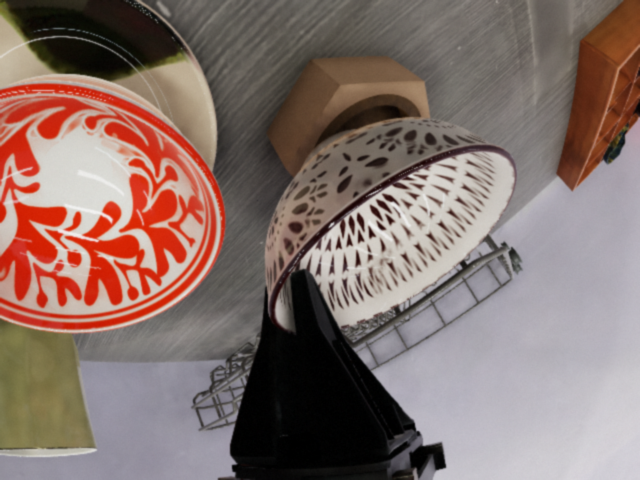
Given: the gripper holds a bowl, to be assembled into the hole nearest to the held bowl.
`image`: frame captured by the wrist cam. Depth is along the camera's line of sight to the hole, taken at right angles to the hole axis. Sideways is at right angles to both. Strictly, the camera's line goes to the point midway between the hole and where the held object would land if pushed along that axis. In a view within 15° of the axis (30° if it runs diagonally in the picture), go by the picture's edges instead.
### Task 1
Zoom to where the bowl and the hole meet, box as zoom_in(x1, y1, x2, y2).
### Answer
zoom_in(150, 60, 450, 360)
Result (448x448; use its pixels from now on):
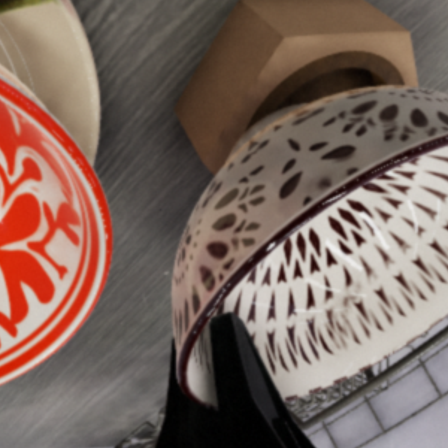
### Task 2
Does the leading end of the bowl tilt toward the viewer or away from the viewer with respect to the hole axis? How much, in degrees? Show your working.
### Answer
If it were straight, the bowl would be seen about 51° from end-on
It's seen about 49° from end-on
Its tail end leans 51 - 49 = 2° toward the viewer, so its leading end points away from the viewer
=> 2° away
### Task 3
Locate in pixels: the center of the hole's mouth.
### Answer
(329, 135)
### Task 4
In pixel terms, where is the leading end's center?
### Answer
(287, 161)
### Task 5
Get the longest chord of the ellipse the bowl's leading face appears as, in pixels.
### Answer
141
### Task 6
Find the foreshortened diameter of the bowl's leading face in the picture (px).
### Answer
93
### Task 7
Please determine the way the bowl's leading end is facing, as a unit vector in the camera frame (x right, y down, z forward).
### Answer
[-0.40, -0.76, 0.52]
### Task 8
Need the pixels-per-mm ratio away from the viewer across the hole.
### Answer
1.8
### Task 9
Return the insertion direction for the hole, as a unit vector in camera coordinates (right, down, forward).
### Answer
[-0.41, -0.77, 0.49]
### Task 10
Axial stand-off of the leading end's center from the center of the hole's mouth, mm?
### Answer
1.6 mm
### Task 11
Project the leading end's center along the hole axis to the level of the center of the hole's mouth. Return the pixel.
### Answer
(285, 158)
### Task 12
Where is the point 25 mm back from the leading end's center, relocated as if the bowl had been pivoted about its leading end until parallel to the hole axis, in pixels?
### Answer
(324, 213)
